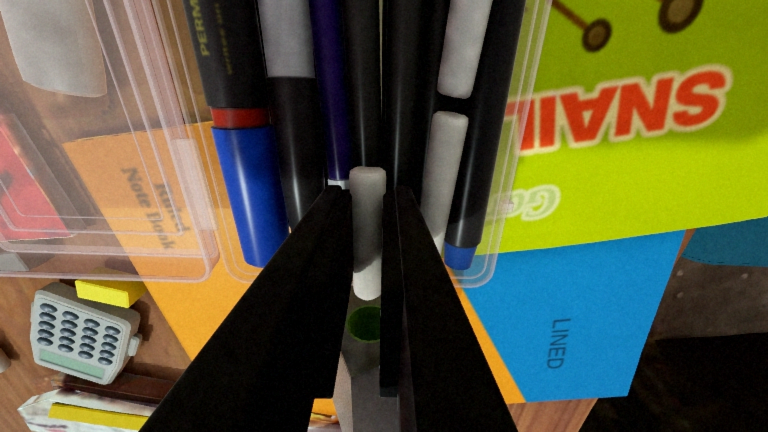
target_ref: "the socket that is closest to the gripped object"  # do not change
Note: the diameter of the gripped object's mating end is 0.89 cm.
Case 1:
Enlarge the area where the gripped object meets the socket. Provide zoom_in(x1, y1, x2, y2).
zoom_in(260, 160, 460, 360)
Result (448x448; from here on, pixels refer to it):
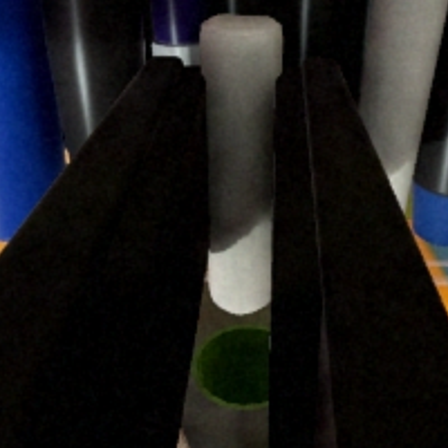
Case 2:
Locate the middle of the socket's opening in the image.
[247, 363]
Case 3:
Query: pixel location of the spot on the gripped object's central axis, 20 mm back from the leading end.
[242, 157]
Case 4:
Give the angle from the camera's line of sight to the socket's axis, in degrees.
44.4
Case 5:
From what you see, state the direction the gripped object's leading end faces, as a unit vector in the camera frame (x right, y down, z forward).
[-0.02, 0.93, 0.37]
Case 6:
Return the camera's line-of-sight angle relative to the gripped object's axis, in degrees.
53.5
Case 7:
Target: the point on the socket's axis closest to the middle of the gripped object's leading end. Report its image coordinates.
[247, 299]
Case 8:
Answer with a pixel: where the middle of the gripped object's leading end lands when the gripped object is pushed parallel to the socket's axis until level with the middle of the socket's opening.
[242, 361]
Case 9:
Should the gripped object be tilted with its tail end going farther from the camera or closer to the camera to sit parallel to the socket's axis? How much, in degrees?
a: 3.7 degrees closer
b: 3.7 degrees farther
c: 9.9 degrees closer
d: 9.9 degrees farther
a
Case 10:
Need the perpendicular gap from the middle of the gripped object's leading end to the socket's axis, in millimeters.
0.7
